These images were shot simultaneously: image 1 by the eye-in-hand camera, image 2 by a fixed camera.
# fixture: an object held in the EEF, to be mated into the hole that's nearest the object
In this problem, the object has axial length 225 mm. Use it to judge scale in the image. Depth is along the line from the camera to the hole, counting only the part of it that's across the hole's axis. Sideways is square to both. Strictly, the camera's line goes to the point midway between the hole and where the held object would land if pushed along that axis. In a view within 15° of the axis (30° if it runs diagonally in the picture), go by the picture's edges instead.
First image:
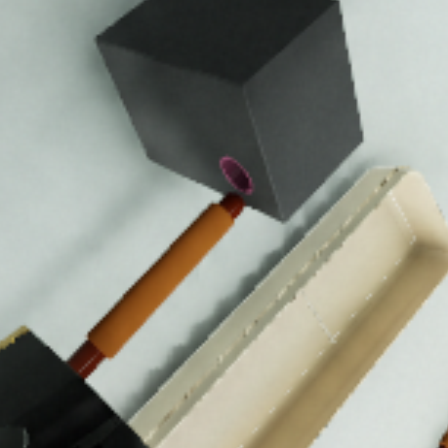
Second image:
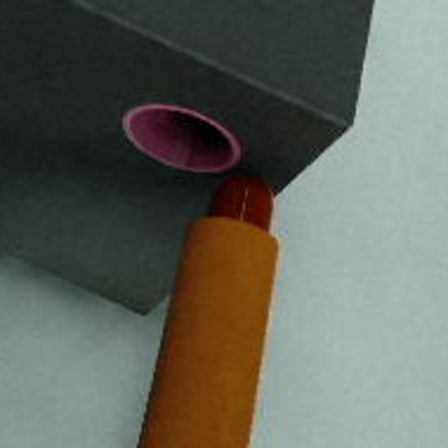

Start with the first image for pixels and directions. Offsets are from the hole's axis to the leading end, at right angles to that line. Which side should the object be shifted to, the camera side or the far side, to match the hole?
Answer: The camera side, 7.4 mm.
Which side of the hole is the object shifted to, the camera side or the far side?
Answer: The far side, 7.4 mm.
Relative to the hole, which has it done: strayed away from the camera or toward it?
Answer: away
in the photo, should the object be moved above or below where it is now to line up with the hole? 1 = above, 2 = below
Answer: 1
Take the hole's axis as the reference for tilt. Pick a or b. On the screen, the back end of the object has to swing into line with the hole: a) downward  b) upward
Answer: b
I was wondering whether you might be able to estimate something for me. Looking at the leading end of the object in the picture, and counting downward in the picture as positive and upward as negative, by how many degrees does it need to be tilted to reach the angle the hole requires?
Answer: +2°
